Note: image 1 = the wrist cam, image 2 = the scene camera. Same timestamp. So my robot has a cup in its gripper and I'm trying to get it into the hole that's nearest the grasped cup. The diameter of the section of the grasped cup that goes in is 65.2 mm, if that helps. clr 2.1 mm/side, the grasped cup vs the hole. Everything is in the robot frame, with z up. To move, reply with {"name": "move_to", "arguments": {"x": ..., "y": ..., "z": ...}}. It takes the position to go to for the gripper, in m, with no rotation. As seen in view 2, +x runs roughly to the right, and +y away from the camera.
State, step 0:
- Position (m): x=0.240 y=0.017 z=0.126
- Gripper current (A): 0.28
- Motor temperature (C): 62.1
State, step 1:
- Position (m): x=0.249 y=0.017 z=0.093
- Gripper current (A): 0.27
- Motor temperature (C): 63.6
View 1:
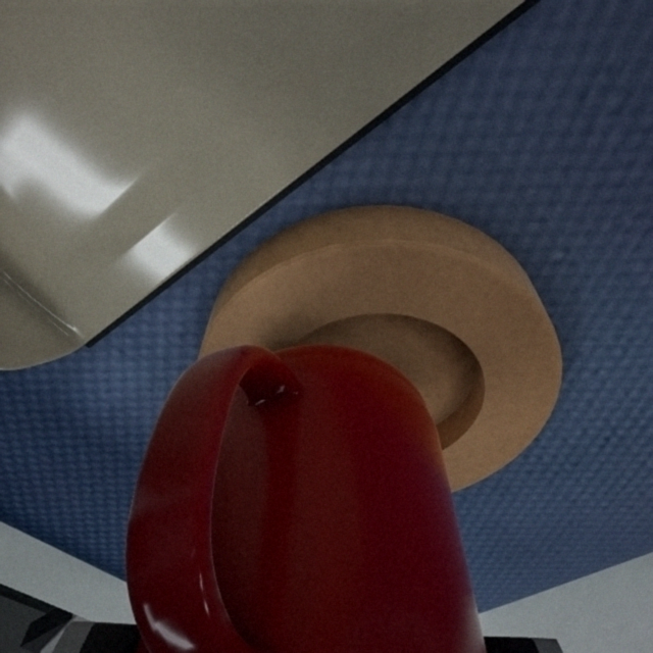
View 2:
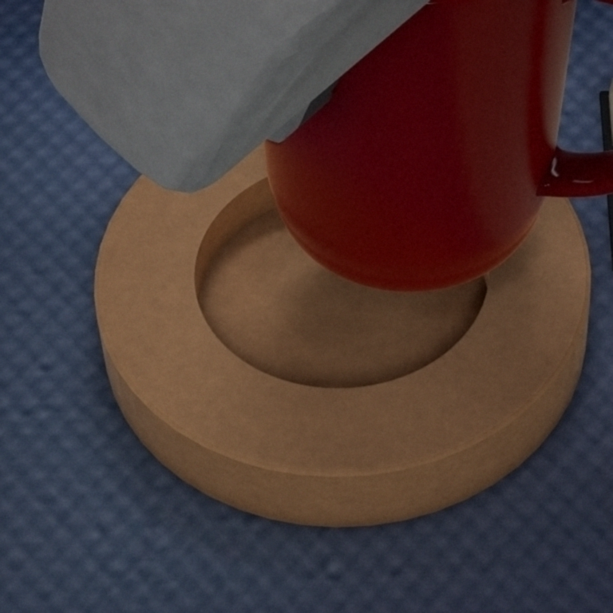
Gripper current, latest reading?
0.27 A

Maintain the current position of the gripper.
{"name": "move_to", "arguments": {"x": 0.249, "y": 0.017, "z": 0.093}}

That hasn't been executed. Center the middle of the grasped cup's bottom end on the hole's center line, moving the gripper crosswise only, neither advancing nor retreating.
{"name": "move_to", "arguments": {"x": 0.233, "y": 0.008, "z": 0.093}}
